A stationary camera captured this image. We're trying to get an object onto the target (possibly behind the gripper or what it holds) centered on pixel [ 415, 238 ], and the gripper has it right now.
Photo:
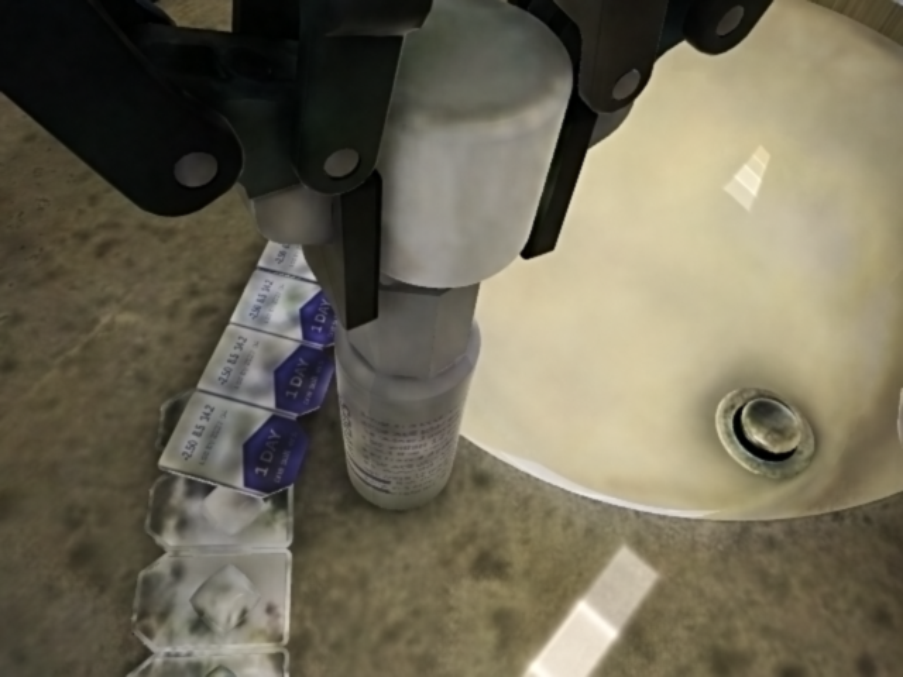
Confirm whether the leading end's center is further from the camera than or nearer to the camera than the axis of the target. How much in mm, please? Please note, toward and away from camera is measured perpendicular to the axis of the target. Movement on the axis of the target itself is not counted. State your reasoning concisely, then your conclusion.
Leading end at (438, 220), target at (415, 238)
Gap along the axis ≈ 7.5 mm
Pushed straight on, it lands at (435, 245)
Its miss has a component of 5.9 px nearer to the camera
Scale that way ≈ 3.79 px/mm
Offset = 5.9 / 3.79 = 1.6 mm
Answer: 1.6 mm nearer
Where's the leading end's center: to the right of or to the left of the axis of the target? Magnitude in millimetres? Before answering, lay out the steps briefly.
Leading end at (438, 220), target at (415, 238)
Gap along the axis ≈ 7.5 mm
Pushed straight on, it lands at (435, 245)
Its miss has a component of 20.2 px to the right
Scale that way ≈ 4.96 px/mm
Offset = 20.2 / 4.96 = 4.1 mm
Answer: 4.1 mm right
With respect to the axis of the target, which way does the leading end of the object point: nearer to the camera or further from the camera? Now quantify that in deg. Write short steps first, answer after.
If it were straight, the object would be seen about 43° from end-on
It's seen about 42° from end-on
Its back end leans 43 - 42 = 1° nearer to the camera, so its leading end points further from the camera
Answer: 1 deg further
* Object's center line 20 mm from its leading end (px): (446, 140)
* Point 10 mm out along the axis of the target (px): (418, 203)
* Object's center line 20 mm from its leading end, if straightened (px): (446, 138)
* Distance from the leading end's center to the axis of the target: 4.4 mm
